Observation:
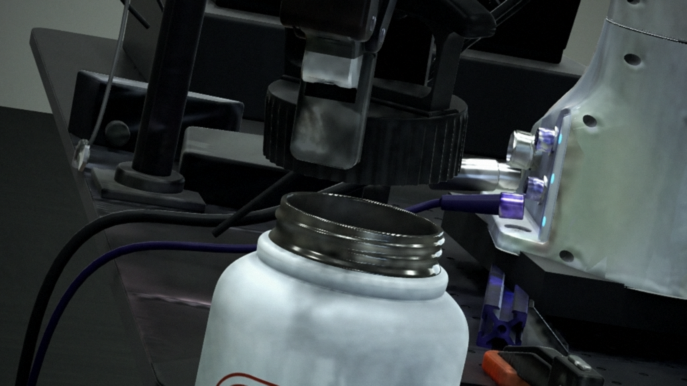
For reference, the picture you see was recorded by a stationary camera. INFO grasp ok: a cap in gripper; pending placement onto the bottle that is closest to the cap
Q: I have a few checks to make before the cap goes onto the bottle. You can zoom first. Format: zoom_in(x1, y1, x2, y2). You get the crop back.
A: zoom_in(140, 0, 500, 360)
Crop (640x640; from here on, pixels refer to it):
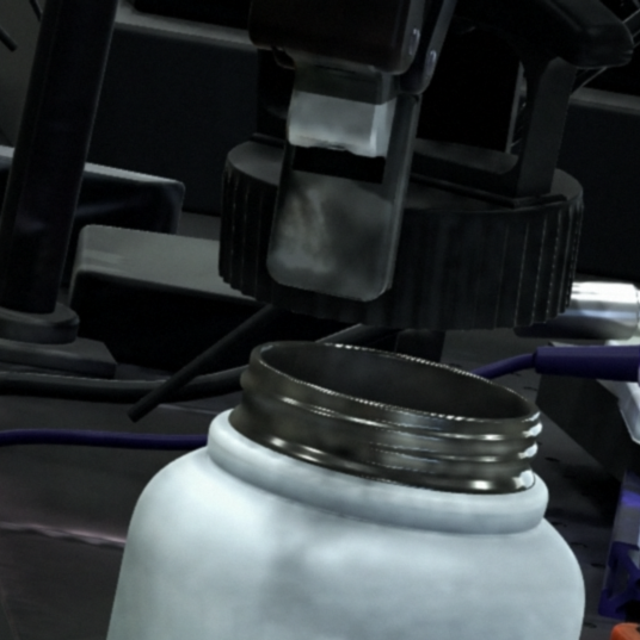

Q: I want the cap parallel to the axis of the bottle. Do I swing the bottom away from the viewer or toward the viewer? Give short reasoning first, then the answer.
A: Bottom at (394, 287)
10 mm back along its center line: (399, 237)
If it were straight, that would be at (405, 237)
The difference has a component of 0.5 px toward the viewer
At about 0.76 px/mm, that's 0.5 / 0.76 = 0.7 mm
Its tail end leans asin(0.7 / 10) = 4° that way, so its bottom points away from the viewer
Final answer: toward
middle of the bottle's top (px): (396, 379)
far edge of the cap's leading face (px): (401, 249)
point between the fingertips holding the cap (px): (376, 310)
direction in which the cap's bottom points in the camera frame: [-0.09, 0.97, 0.24]
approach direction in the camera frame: [-0.21, 0.96, 0.18]
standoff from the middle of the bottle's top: 17.8 mm
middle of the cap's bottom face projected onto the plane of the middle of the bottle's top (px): (375, 376)
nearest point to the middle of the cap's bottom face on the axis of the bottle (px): (415, 290)
